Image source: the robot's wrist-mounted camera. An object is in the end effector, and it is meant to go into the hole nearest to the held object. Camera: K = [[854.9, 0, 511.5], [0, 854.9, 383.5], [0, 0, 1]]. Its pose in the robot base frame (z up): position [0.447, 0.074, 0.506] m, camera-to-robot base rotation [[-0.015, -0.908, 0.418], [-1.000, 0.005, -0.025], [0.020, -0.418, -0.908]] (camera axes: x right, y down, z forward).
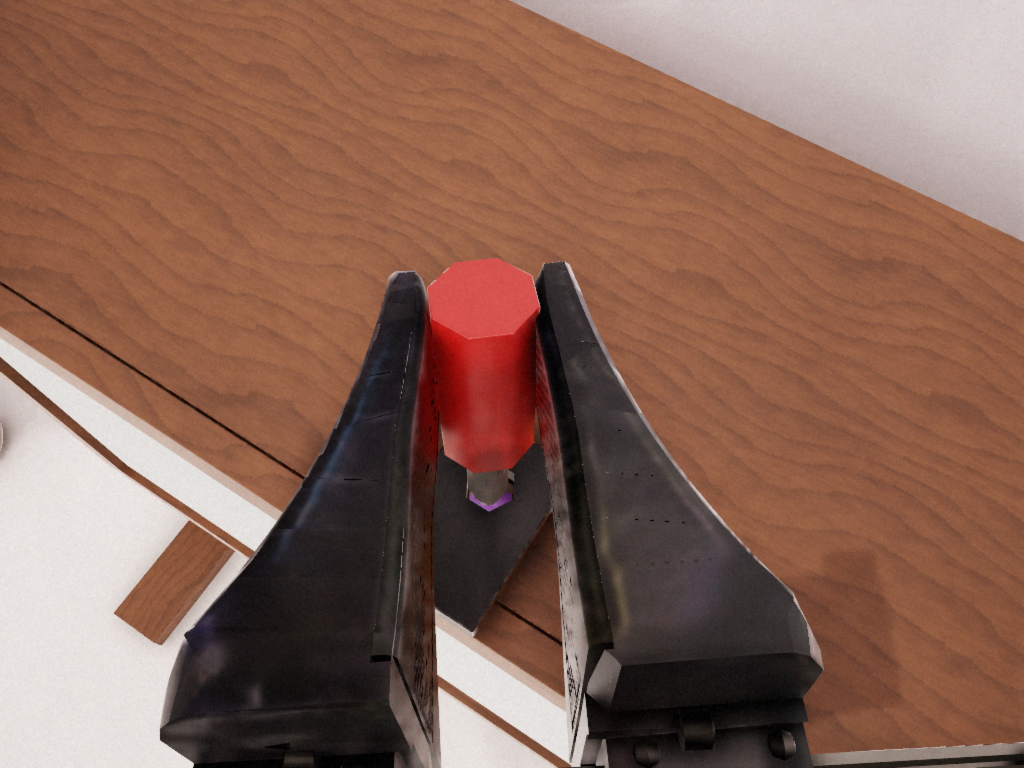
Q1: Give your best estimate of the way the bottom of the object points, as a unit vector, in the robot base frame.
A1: [-0.23, -0.01, -0.97]

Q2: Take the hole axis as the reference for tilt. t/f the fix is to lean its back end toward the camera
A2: true

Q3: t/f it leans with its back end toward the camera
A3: false

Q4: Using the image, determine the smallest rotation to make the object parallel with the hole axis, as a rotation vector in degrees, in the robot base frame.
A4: [0, -13, 0]

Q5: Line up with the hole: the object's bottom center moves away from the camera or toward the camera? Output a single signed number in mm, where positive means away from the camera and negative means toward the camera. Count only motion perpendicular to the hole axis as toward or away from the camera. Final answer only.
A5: 3

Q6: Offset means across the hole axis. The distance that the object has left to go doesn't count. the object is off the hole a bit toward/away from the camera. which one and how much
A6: toward, 3 mm

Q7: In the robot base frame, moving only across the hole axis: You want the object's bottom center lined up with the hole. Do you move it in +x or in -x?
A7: +x

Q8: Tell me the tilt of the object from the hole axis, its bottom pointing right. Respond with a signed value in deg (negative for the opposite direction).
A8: 0

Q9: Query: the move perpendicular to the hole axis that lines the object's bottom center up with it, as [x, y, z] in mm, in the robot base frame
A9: [3.1, -0.4, 0.0]
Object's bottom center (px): (488, 497)
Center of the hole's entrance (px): (490, 485)
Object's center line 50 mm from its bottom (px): (484, 332)
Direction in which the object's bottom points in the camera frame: [-0.01, 0.62, 0.79]
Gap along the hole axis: 2 mm
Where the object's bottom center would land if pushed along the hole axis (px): (488, 499)
